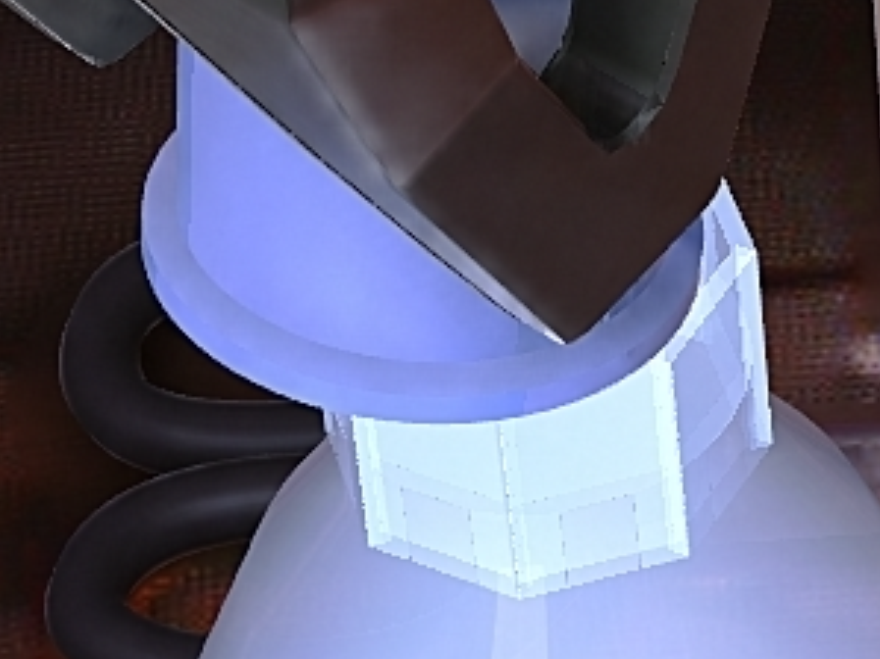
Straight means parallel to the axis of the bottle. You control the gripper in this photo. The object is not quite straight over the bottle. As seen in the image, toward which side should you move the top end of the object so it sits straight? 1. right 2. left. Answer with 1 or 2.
2
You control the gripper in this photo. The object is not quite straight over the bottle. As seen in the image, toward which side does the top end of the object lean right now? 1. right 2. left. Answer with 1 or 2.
1
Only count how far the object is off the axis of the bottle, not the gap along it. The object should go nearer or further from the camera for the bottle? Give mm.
Further, 6.5 mm.
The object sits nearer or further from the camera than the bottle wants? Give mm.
Nearer, 6.5 mm.
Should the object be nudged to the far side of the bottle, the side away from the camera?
Yes
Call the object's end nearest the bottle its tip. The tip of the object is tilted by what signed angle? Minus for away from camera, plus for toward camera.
+4°
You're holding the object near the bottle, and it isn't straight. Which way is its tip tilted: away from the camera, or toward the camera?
toward
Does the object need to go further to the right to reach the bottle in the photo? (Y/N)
Y
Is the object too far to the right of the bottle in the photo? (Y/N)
N
